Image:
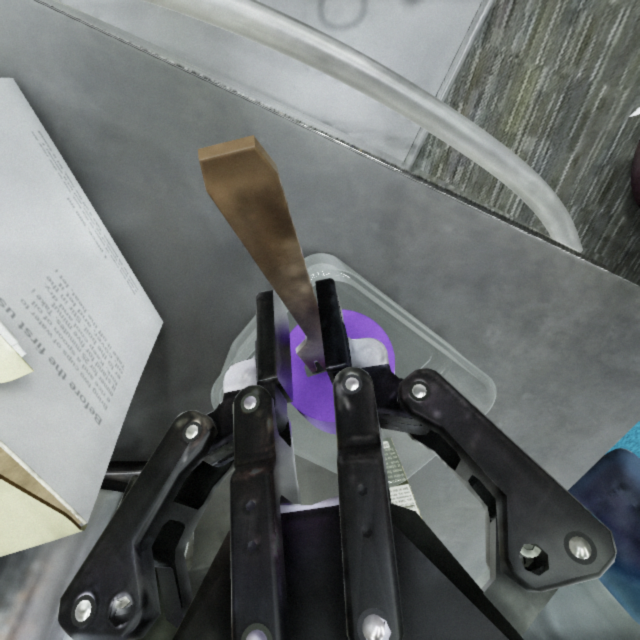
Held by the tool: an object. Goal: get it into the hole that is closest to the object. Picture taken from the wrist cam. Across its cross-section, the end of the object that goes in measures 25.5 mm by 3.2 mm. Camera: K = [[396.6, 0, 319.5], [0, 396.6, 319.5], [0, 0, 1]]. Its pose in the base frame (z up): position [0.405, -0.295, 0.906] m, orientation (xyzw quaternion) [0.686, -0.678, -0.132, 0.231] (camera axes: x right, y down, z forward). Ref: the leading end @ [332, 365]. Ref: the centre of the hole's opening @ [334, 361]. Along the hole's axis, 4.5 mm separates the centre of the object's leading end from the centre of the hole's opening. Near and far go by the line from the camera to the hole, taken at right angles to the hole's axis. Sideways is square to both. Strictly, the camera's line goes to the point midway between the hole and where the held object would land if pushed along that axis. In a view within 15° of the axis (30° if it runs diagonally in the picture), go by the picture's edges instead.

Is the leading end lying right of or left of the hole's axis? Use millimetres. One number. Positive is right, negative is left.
-2.1
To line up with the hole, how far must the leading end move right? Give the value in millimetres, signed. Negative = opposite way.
2.1
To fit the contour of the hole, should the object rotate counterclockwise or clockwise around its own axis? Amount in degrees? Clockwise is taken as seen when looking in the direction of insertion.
7° counterclockwise
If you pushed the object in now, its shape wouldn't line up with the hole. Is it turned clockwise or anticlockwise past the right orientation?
It's turned clockwise past it.
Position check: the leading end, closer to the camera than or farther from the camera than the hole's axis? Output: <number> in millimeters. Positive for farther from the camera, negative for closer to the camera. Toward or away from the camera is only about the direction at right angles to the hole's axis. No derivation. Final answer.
-3.5
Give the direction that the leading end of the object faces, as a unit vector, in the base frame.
[-0.74, -0.26, -0.62]
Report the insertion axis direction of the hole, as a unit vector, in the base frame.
[-0.80, -0.28, -0.53]
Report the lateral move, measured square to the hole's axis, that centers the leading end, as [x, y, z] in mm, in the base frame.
[2.4, -1.0, -3.1]
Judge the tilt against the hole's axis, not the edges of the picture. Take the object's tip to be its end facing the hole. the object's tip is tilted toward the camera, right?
no
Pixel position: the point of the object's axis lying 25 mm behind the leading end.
[327, 354]
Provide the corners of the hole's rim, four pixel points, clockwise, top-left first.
[309, 364], [356, 349], [360, 359], [312, 374]
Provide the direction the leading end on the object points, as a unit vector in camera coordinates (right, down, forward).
[0.14, 0.33, 0.93]
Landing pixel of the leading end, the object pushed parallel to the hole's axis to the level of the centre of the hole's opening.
[333, 368]
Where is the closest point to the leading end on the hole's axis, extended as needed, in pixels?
[333, 359]
